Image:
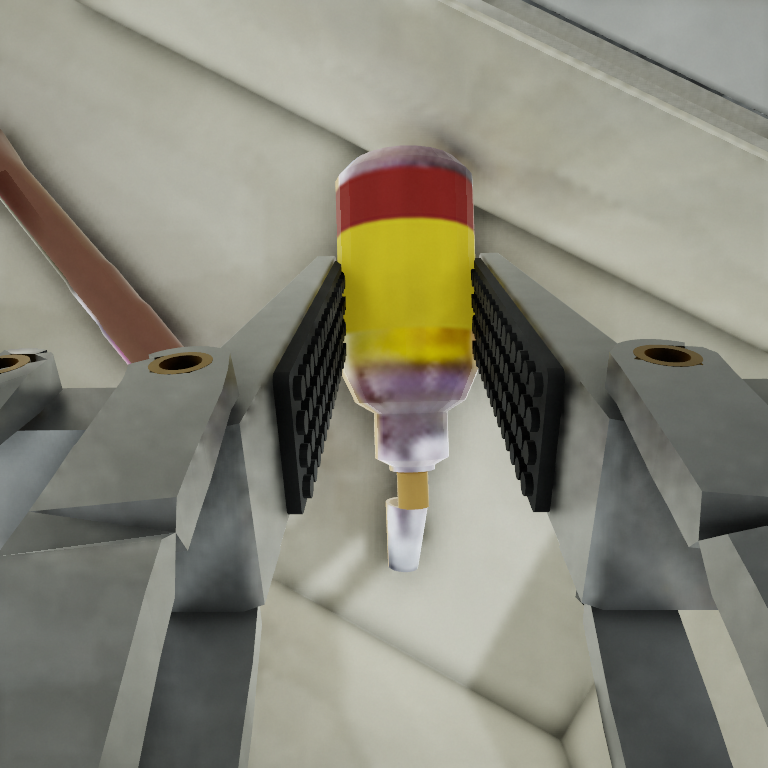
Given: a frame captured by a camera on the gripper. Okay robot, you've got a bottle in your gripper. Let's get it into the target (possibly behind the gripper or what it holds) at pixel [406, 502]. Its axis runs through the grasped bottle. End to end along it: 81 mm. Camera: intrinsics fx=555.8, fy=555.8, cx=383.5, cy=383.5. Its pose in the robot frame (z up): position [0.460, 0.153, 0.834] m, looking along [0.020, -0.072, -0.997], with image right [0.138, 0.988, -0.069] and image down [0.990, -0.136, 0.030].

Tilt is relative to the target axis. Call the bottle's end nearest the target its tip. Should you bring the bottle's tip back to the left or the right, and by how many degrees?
The left, 5.1°
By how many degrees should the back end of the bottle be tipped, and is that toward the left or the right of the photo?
5.1°, toward the right.
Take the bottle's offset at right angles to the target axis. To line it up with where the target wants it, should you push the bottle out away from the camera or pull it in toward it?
Push out
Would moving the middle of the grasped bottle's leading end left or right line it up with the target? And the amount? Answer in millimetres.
Left, 1.7 mm
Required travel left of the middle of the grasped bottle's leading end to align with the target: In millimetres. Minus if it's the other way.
1.7
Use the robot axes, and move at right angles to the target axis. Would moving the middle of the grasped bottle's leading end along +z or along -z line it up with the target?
-z
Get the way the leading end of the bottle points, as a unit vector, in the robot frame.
[0.99, -0.11, 0.05]
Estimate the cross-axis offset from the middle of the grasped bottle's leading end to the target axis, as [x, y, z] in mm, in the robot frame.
[-0.6, -1.7, -8.3]
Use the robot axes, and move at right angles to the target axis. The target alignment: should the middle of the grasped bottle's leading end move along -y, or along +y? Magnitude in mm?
-y, 1.7 mm
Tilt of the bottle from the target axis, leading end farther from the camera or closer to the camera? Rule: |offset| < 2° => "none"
Closer
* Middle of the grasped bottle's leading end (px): [413, 506]
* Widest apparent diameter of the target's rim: 35 px
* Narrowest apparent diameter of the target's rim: 9 px
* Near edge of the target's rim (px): [406, 507]
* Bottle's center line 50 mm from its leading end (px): [407, 296]
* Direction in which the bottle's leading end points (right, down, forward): [0.03, 1.00, -0.02]
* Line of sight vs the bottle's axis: 78.7°
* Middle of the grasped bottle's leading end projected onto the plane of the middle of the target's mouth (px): [413, 513]
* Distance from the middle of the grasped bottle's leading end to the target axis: 8.5 mm
